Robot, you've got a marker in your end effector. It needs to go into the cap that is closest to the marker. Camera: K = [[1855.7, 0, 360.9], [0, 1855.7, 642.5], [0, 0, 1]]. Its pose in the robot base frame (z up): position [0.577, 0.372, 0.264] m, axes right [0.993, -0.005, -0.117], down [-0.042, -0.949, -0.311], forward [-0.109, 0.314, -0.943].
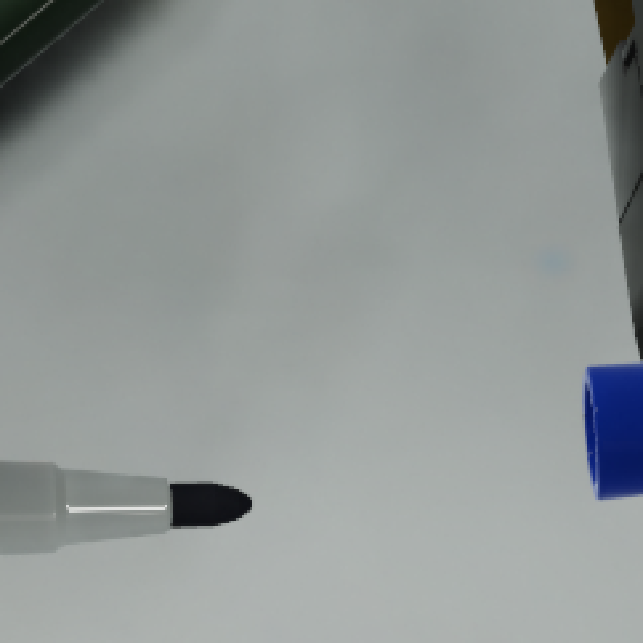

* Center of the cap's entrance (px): [590, 433]
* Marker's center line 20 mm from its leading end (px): [53, 507]
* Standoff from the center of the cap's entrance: 35 mm
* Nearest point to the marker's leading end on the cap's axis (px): [252, 466]
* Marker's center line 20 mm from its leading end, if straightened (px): [58, 522]
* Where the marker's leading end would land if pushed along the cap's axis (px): [596, 470]

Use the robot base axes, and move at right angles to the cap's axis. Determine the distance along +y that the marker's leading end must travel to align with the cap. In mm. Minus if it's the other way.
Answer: +5

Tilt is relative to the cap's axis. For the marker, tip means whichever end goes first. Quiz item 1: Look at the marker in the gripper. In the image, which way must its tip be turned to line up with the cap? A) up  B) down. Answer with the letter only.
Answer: A

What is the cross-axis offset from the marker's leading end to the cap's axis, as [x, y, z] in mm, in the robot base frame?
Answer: [-0.4, 5.2, -2.3]

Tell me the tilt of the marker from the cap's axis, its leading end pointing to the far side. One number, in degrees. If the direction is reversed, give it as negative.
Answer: +15

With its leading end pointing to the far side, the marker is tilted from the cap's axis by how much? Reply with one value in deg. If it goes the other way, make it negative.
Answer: +15

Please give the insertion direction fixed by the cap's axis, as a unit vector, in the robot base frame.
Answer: [1.00, 0.07, -0.04]

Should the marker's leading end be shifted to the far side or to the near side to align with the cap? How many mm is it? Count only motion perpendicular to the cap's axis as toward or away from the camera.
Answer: Hard to tell from this view: probably between 2 mm to the far side and 16 mm to the far side. I'd look again from closer, or from another side.

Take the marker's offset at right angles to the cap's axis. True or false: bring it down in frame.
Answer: False

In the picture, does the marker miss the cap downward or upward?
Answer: It misses downward in the picture.
